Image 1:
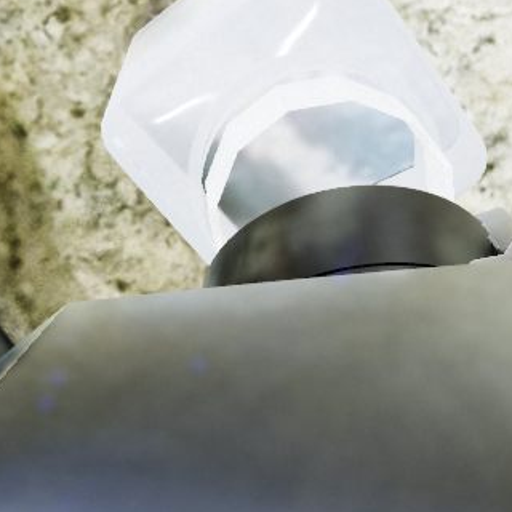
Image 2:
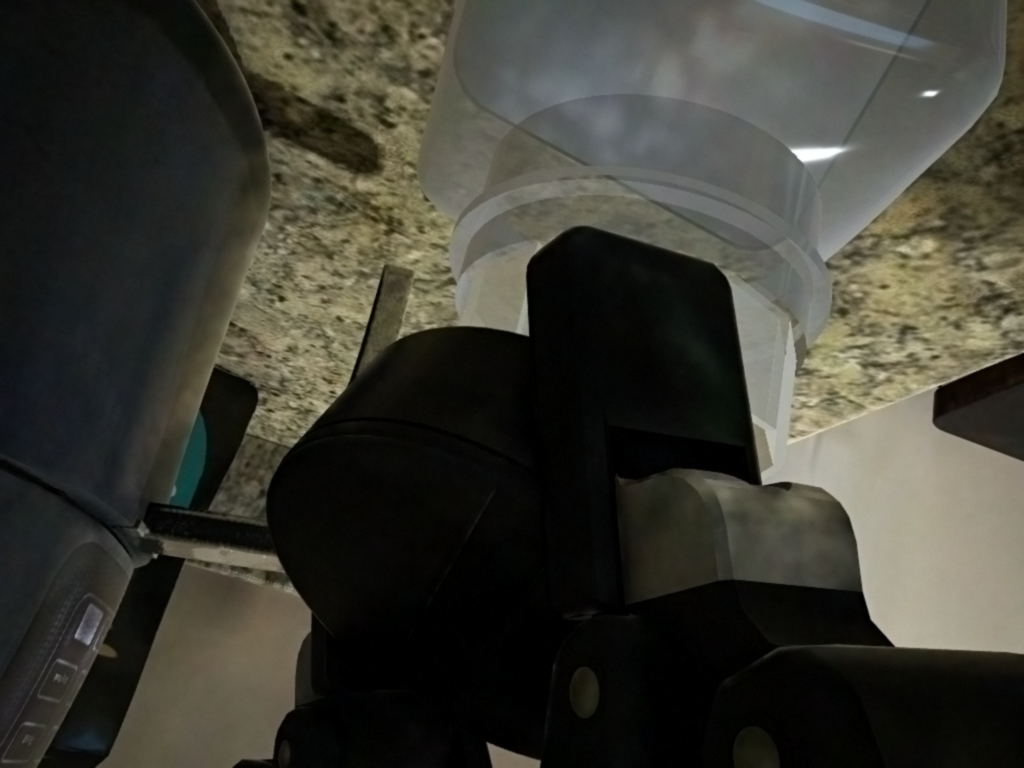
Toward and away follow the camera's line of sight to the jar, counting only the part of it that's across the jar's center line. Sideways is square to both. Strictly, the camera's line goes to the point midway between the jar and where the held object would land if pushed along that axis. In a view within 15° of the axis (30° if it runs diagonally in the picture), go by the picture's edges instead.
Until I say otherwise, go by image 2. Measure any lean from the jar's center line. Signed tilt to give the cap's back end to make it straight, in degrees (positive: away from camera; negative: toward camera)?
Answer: +20°

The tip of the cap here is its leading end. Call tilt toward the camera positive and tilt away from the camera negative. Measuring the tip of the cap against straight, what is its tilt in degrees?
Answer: -20°

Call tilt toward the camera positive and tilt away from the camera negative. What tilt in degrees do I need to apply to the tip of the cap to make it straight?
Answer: +20°

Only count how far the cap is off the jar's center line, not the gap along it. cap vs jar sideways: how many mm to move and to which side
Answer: 6.9 mm, right

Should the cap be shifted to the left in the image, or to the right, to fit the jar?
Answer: It should be shifted to the right.

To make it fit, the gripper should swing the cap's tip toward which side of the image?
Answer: Left

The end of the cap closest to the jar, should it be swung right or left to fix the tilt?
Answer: It should be swung left.

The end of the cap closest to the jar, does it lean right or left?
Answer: It leans right.

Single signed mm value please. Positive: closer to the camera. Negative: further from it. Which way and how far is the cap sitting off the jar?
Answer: 6.5

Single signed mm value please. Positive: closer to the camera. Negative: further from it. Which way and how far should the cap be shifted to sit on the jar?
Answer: -6.5
